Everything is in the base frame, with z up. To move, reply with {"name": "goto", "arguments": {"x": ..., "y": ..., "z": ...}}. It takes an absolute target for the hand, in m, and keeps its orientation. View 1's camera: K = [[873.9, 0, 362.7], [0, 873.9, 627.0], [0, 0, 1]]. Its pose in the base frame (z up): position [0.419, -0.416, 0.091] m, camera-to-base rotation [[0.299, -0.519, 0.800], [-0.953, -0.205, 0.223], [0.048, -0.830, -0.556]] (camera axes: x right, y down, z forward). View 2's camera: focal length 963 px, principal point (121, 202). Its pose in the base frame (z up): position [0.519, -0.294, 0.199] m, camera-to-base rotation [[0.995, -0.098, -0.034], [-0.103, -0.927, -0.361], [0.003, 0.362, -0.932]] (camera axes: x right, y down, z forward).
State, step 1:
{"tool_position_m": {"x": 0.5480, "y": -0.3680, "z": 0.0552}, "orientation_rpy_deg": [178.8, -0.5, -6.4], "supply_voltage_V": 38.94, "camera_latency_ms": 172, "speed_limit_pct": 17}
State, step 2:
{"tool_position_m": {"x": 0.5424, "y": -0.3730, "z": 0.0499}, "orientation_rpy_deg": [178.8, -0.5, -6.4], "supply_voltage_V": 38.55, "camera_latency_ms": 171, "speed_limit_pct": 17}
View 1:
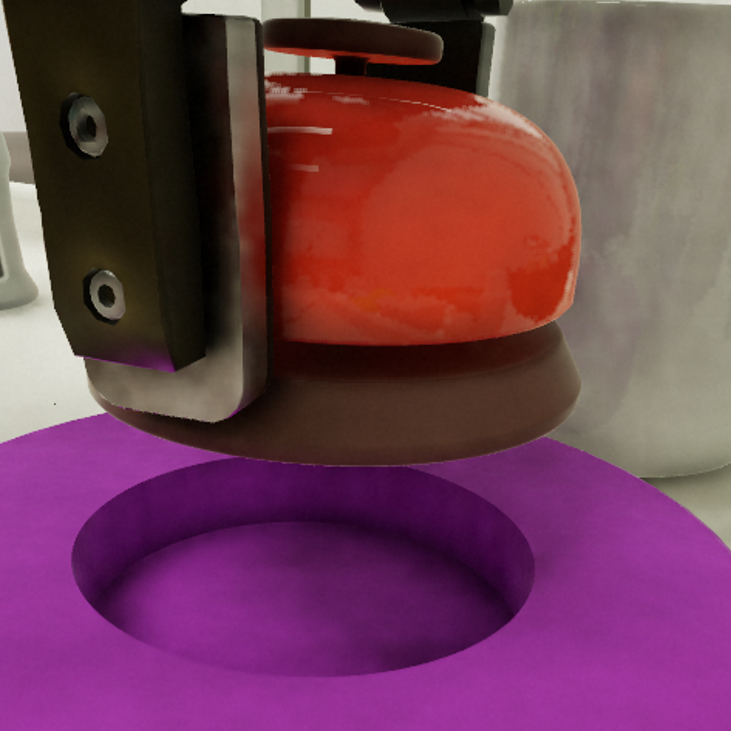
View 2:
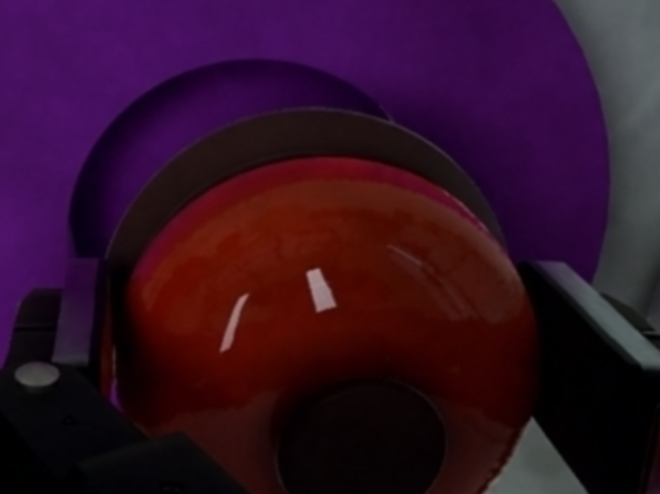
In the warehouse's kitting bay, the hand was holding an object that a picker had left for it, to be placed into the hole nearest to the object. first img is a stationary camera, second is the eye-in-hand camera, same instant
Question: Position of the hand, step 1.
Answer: {"x": 0.5480, "y": -0.3680, "z": 0.0552}
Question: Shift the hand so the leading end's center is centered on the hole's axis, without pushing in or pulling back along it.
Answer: {"name": "goto", "arguments": {"x": 0.5367, "y": -0.3710, "z": 0.0499}}
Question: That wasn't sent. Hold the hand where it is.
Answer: {"name": "goto", "arguments": {"x": 0.5424, "y": -0.3730, "z": 0.0499}}
